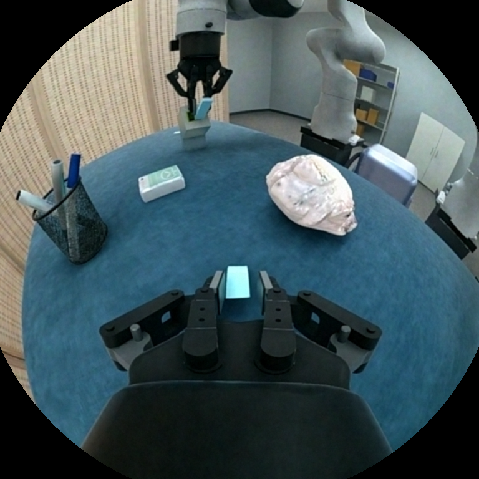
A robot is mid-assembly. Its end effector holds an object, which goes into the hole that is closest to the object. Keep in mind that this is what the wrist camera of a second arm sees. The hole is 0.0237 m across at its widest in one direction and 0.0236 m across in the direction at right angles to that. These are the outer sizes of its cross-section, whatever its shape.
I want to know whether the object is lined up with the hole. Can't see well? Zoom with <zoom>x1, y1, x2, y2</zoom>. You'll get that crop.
<zoom>150, 40, 250, 140</zoom>
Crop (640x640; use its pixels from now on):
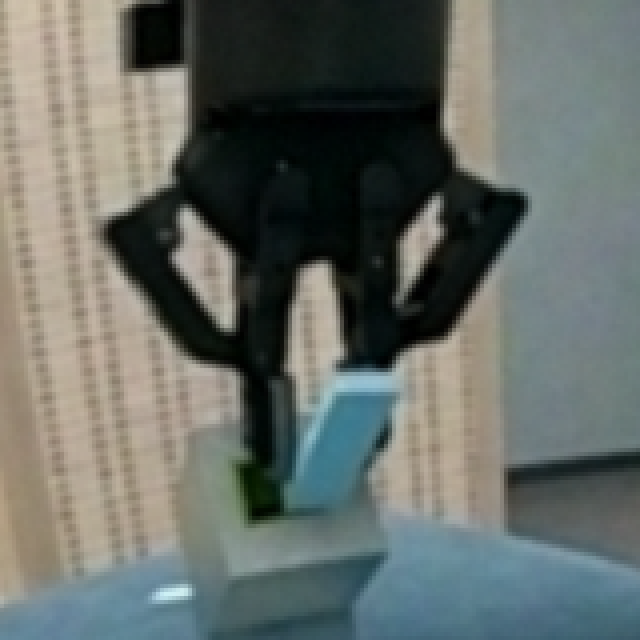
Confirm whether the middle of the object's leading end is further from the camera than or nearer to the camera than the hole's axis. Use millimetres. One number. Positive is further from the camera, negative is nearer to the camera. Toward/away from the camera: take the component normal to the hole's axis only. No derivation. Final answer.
5
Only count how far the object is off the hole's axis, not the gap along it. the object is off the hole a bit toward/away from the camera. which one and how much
away, 5 mm
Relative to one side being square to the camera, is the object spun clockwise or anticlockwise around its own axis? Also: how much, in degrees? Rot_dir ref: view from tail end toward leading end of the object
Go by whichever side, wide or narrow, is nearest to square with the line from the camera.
26 degrees anticlockwise
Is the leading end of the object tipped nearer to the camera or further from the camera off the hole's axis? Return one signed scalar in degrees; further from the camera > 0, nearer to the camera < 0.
-1
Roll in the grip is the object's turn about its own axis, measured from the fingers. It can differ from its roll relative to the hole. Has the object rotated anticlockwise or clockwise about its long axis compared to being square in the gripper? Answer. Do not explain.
Clockwise
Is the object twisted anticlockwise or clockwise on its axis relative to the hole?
Clockwise
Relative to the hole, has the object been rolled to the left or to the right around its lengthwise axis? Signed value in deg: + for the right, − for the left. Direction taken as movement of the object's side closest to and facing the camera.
-9
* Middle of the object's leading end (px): (311, 486)
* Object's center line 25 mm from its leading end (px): (328, 452)
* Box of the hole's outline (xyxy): [235, 453, 318, 522]
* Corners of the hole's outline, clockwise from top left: (235, 464), (302, 453), (318, 510), (250, 522)
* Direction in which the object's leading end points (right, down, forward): [-0.41, -0.17, 0.90]
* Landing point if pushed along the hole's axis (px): (310, 487)
